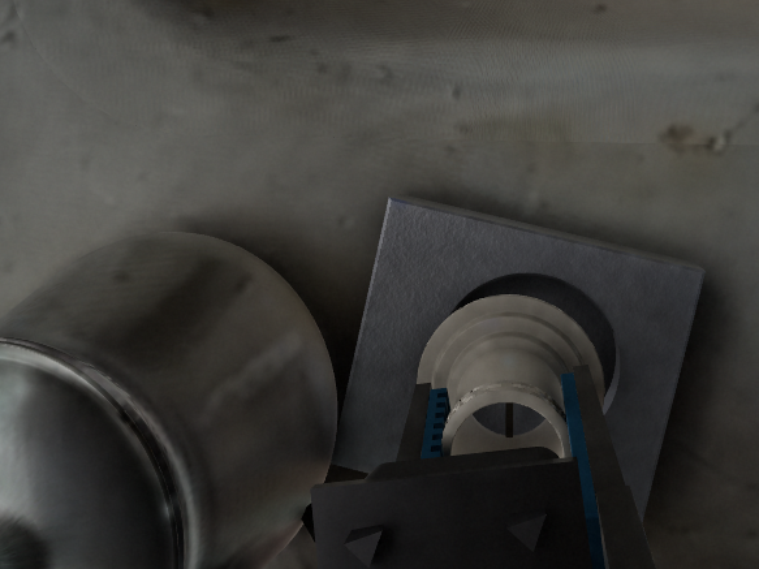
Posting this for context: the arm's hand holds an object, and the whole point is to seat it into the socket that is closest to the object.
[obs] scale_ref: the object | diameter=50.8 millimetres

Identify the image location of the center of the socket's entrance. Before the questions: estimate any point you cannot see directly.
(527,363)
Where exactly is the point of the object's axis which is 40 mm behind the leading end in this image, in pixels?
(507,436)
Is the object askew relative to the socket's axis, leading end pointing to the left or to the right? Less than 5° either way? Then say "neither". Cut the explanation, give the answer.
neither
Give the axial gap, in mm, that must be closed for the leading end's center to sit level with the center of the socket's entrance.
Hard to tell when looking along the axis: about 18 to 44 mm. A look from the side would help.
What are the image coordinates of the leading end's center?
(509,386)
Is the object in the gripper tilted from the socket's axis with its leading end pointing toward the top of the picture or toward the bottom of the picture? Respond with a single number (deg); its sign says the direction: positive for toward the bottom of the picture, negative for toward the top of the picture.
1
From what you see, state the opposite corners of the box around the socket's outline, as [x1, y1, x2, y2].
[436, 273, 619, 453]
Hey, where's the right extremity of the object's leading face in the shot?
(604,388)
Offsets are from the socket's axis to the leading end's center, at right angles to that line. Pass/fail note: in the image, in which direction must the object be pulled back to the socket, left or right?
Right
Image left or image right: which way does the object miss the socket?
Image left
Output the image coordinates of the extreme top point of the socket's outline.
(527,272)
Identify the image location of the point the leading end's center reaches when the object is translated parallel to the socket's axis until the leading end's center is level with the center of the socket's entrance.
(511,365)
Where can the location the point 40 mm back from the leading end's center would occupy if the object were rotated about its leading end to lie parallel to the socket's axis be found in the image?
(506,438)
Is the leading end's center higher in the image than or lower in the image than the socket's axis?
lower
